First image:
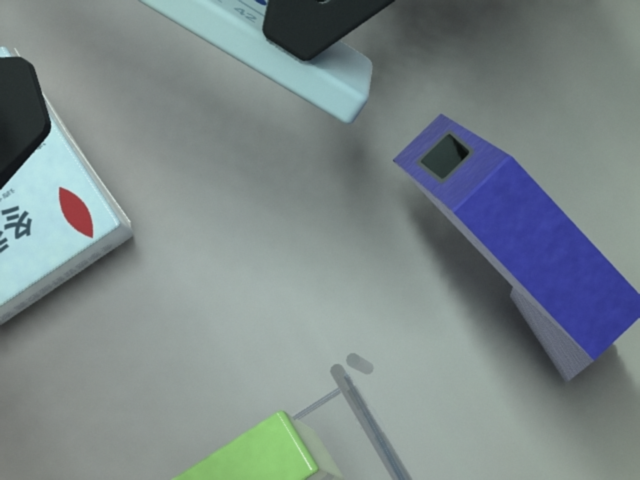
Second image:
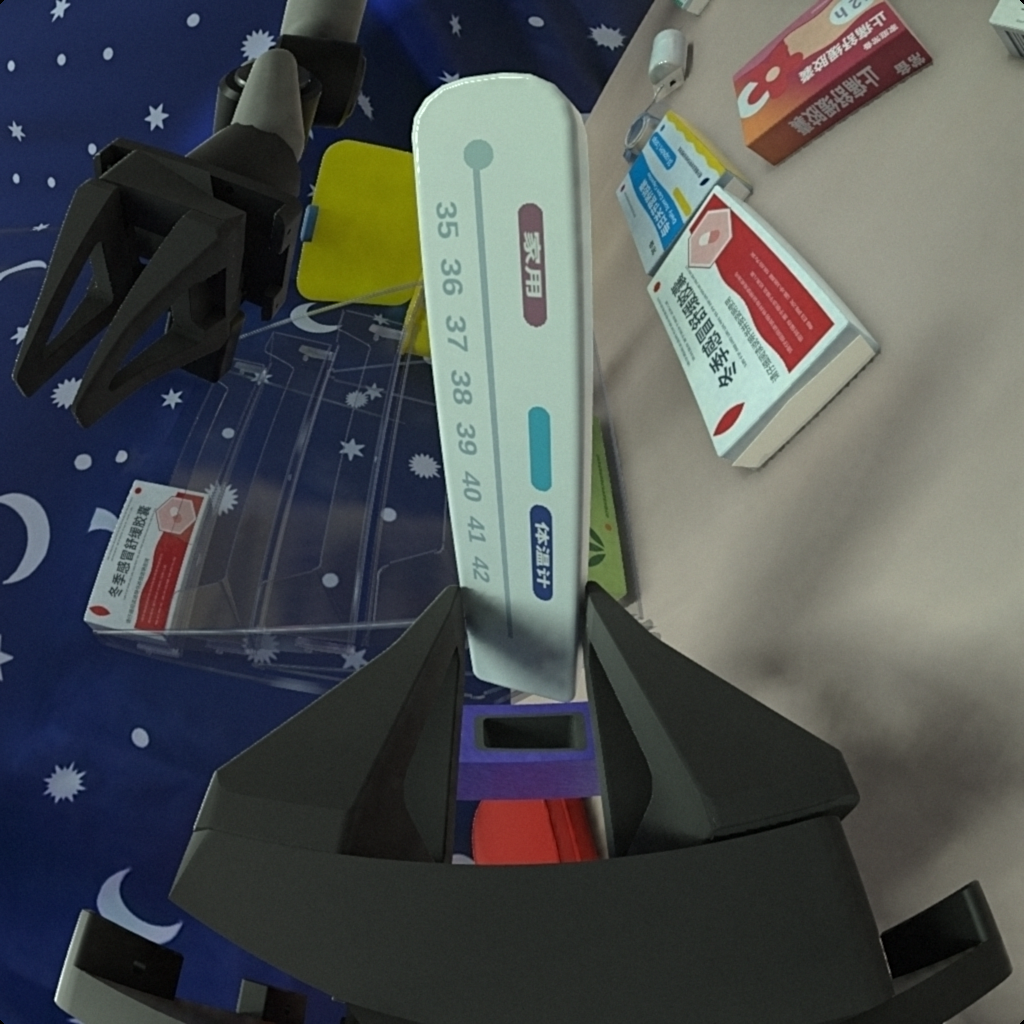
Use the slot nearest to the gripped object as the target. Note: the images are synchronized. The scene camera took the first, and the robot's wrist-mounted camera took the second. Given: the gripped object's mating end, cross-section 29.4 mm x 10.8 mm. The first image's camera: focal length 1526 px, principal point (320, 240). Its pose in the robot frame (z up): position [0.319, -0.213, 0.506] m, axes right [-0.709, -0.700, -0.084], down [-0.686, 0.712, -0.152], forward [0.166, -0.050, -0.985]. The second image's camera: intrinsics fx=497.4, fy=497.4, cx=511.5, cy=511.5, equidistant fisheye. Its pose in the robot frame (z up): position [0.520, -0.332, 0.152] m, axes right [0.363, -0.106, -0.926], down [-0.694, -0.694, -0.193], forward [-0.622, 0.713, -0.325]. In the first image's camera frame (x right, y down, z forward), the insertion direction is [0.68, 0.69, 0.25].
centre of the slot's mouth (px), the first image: (445, 155)
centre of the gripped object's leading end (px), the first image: (364, 94)
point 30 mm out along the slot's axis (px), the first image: (374, 79)
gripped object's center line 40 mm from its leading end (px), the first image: (241, 19)
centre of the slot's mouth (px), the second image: (529, 733)
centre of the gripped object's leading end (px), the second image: (527, 682)
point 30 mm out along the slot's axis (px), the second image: (527, 696)
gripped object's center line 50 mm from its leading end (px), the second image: (520, 528)
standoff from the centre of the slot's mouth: 29 mm
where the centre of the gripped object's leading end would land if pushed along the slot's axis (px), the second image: (529, 719)
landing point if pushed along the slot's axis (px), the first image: (433, 167)

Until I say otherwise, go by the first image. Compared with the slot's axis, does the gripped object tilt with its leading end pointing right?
yes

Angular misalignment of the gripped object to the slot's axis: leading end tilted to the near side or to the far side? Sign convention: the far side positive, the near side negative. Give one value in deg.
1

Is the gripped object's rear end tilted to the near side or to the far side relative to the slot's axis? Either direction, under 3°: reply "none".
none

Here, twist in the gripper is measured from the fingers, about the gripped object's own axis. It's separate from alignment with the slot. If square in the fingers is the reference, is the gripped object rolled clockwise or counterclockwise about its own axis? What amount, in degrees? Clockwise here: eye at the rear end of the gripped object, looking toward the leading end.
clockwise, 19°

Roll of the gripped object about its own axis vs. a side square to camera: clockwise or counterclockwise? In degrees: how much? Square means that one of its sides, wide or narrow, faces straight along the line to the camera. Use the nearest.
clockwise, 19°

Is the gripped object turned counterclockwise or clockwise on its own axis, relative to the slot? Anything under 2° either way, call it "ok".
clockwise

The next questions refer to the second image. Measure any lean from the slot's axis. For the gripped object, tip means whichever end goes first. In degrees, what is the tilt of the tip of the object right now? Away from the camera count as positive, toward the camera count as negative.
-15°

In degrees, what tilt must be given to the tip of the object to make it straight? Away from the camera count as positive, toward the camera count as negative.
+15°
